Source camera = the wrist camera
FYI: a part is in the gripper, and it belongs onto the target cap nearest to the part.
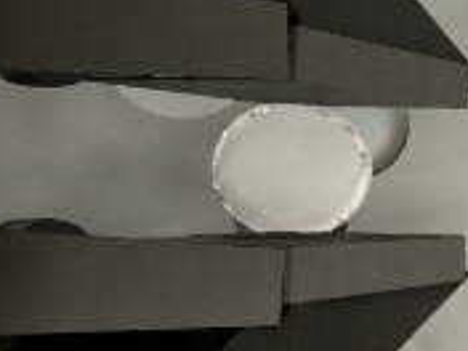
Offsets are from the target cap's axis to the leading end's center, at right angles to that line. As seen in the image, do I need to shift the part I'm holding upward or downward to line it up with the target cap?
upward
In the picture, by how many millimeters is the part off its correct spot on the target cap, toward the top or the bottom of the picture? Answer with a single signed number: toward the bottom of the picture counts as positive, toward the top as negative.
+6.1 mm
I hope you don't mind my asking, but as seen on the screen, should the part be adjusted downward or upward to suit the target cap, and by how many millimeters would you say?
Upward, 6.1 mm
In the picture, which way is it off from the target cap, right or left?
left
